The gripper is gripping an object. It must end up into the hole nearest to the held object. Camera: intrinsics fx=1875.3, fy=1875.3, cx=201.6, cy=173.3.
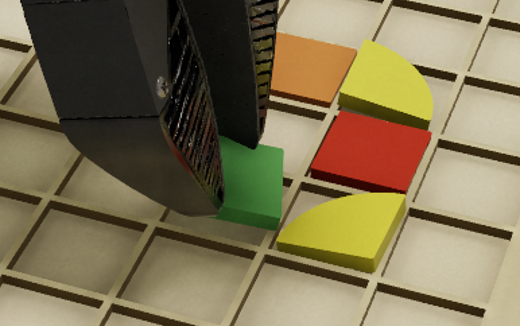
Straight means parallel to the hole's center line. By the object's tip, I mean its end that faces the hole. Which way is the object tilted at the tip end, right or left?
Left
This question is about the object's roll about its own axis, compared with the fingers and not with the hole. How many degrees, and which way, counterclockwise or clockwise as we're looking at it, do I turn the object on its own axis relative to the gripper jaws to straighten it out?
18 degrees clockwise
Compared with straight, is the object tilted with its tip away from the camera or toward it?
It's tilted with its tip away from the camera.
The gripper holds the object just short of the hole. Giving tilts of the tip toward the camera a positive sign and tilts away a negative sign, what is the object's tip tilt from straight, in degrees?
-3°
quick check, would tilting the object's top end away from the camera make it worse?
no
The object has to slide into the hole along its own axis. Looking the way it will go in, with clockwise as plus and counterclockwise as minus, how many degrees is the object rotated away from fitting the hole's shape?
-17°
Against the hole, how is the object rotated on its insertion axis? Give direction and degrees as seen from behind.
Anticlockwise 17°
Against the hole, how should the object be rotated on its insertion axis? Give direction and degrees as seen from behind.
Clockwise 17°
